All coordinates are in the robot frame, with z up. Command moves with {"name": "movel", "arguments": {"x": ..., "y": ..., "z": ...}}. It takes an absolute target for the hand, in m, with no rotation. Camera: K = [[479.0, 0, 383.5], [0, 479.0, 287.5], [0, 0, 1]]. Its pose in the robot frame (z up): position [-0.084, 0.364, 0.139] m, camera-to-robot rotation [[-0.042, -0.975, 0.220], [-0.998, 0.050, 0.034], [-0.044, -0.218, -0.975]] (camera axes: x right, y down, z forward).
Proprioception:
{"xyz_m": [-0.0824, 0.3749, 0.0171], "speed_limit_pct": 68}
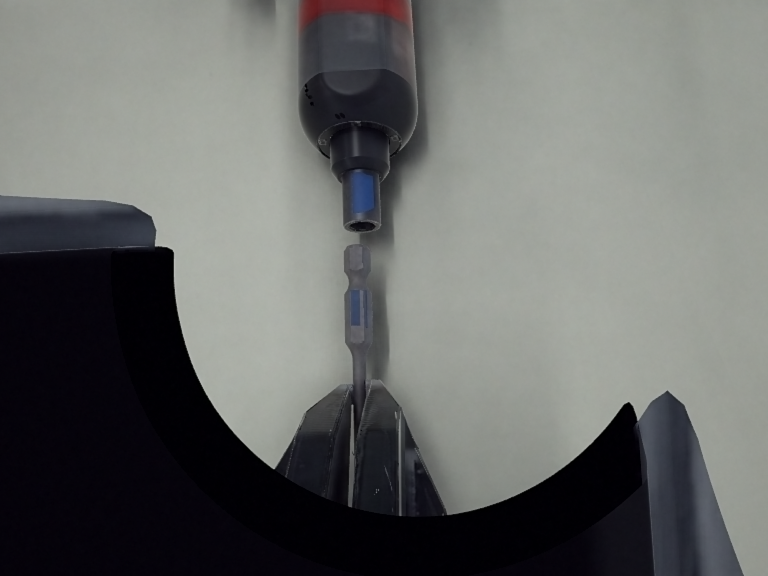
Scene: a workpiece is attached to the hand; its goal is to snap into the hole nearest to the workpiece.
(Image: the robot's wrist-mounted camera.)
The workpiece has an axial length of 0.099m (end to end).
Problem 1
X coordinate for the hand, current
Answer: -0.0824
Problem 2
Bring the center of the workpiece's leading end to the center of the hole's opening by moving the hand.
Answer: {"name": "movel", "arguments": {"x": -0.0762, "y": 0.3734, "z": 0.0151}}
